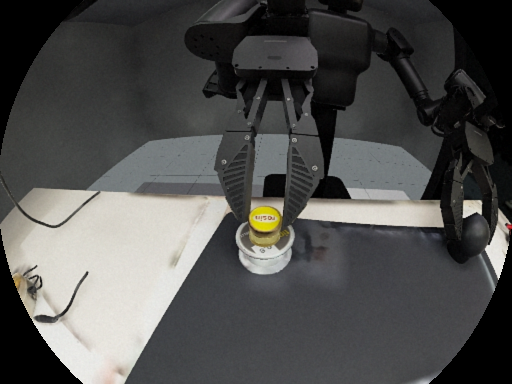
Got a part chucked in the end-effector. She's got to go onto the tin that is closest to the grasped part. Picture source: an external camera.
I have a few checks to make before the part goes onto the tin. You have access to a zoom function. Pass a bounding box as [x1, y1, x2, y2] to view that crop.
[230, 170, 330, 270]
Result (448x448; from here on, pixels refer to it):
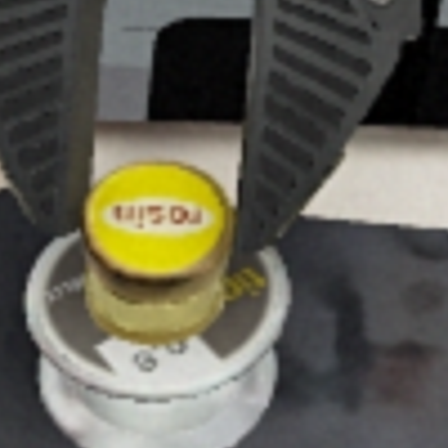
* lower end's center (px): (157, 238)
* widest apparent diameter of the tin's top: 131 px
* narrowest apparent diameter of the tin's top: 94 px
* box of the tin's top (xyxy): [90, 212, 220, 306]
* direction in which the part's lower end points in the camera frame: [0.04, 0.70, 0.72]
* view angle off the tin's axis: 43 deg
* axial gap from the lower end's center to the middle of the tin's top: 6 mm
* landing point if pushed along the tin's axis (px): (157, 258)
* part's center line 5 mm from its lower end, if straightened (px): (157, 221)

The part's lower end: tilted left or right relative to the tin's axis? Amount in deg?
0 deg

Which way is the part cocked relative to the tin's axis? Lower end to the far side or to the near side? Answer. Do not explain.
far side

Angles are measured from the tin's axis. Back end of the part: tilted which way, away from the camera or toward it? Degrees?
Toward the camera, 11°
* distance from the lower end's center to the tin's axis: 1 mm
